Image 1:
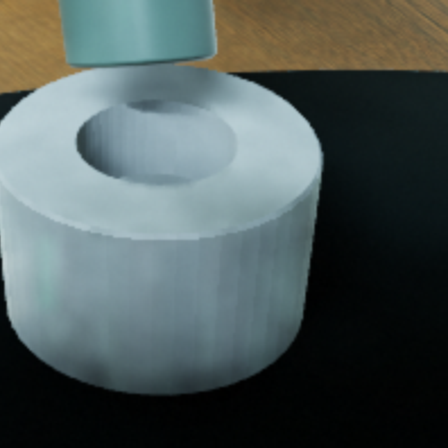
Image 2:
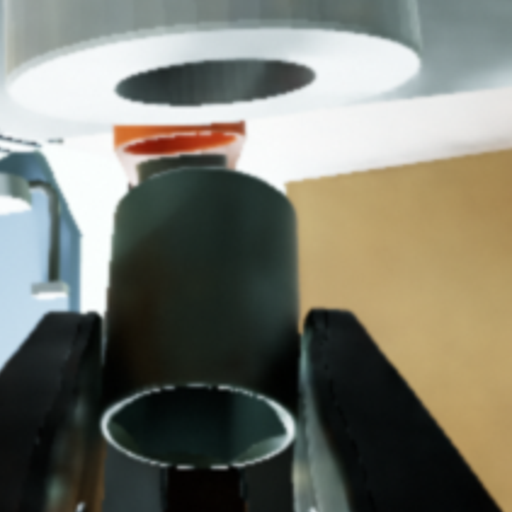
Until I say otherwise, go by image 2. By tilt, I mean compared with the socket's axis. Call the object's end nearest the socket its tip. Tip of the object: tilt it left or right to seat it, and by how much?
Left by 5°

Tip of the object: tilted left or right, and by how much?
Right by 5°

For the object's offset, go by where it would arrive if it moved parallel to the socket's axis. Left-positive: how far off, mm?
2 mm

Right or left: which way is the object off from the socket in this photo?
It's off to the left.

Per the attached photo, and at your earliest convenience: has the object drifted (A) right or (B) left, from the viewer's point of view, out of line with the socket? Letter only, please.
B

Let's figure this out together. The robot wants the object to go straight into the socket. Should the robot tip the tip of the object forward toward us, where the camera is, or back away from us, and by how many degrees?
Forward toward us, 26 degrees.

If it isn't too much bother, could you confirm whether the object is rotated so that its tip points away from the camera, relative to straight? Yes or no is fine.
Yes
